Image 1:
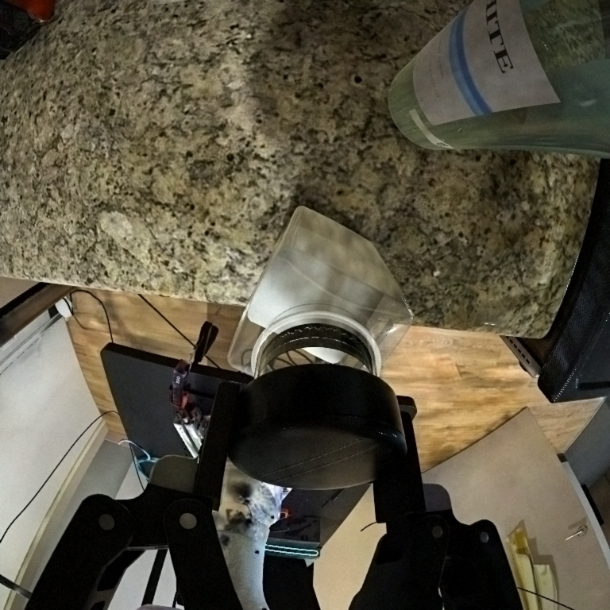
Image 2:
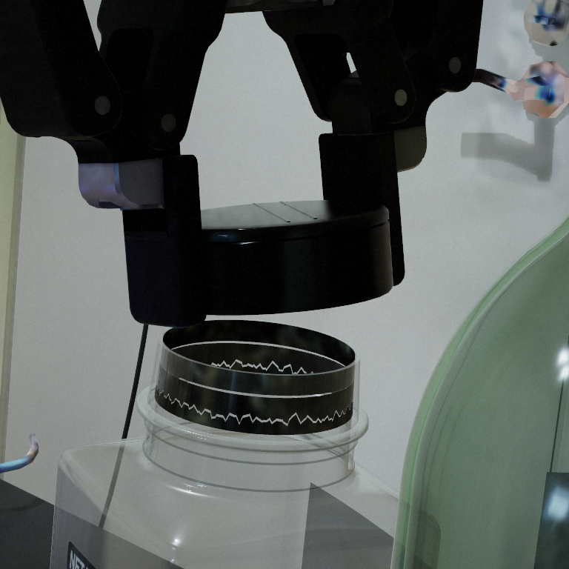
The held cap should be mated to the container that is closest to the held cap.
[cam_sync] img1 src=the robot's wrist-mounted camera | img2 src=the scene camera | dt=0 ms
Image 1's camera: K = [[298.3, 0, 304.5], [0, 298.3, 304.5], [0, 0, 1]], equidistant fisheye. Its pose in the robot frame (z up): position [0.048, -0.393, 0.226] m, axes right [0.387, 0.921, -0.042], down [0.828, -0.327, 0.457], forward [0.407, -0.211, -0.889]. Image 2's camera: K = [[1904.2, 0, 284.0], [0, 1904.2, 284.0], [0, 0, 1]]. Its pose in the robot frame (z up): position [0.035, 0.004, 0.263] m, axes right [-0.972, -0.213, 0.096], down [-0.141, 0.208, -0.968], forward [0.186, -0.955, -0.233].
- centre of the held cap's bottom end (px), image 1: x=317, y=414
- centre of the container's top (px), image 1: x=315, y=395
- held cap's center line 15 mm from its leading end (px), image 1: x=317, y=454
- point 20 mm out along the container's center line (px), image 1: x=314, y=436
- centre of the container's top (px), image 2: x=259, y=345
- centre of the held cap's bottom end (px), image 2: x=276, y=295
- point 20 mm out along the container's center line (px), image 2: x=267, y=264
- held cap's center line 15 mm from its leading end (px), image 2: x=272, y=232
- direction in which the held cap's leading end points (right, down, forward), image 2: [0.07, 0.99, 0.15]
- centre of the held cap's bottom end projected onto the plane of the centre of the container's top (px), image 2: x=271, y=349
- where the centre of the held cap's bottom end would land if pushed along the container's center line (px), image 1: x=317, y=387

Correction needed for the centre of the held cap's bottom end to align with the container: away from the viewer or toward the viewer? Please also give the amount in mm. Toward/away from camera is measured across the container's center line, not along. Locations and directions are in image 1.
away, 4 mm

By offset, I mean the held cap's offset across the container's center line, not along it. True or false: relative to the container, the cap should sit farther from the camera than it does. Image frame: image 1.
True

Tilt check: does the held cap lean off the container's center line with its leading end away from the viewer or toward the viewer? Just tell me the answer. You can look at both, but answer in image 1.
toward

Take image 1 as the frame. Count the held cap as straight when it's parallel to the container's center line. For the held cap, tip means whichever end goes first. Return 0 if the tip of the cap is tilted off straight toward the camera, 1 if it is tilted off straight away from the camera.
0

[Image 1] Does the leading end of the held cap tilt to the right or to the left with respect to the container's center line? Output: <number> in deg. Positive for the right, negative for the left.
-1

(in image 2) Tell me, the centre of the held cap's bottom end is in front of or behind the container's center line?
in front

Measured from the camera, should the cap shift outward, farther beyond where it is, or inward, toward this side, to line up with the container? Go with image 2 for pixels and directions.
Outward
